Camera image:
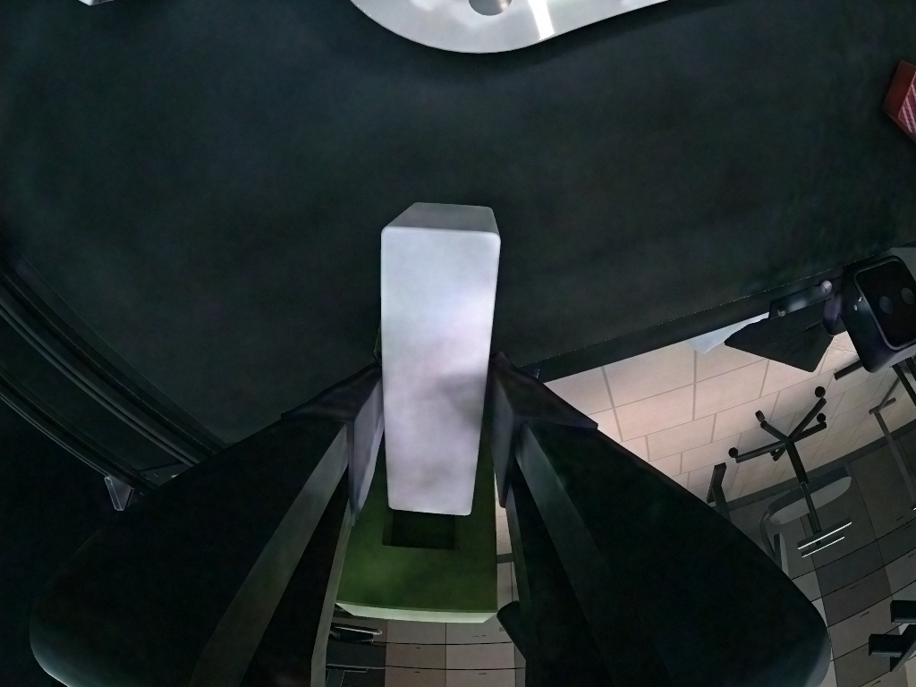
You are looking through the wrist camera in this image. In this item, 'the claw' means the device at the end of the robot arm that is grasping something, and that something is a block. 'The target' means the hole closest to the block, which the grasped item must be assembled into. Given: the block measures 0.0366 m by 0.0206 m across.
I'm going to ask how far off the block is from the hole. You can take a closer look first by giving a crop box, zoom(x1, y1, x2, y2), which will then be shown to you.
zoom(150, 130, 660, 640)
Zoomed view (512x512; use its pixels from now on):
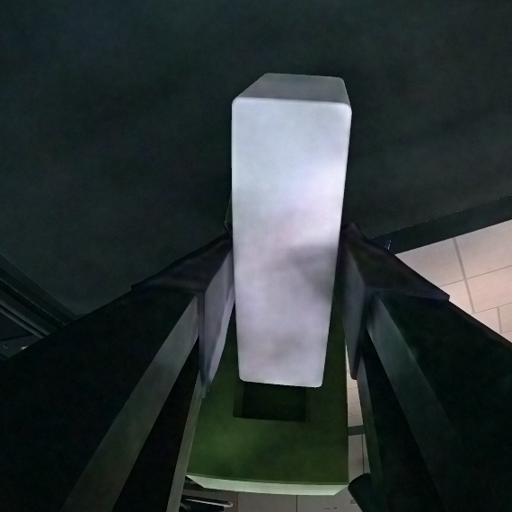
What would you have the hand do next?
Swing the block's back end 21 degrees closer to the camera, pivoting on its leading end. Twist it 3 degrees counterclockwise, as seen from its back end. Move the block 3 mm left and 3 mm closer to the camera. Then guide it straight in.
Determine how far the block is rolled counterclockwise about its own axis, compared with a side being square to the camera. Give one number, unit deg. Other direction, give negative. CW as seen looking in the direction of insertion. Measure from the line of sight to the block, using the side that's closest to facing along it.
-3
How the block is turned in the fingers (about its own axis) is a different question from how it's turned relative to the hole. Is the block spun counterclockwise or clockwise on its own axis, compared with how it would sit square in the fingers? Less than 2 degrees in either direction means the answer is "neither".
clockwise
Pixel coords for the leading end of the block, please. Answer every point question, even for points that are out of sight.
(286, 337)
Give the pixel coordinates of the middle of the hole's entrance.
(274, 359)
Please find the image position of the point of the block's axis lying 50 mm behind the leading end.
(294, 166)
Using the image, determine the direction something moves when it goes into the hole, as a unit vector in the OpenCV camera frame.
[-0.07, 0.68, 0.73]
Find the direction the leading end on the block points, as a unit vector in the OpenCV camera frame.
[-0.06, 0.90, 0.43]
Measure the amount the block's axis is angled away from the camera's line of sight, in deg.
47 degrees
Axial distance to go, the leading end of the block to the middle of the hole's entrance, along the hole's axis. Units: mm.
8 mm
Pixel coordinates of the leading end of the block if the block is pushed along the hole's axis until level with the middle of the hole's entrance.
(285, 349)
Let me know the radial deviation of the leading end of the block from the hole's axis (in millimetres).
5 mm
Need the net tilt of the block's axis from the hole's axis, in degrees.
21 degrees
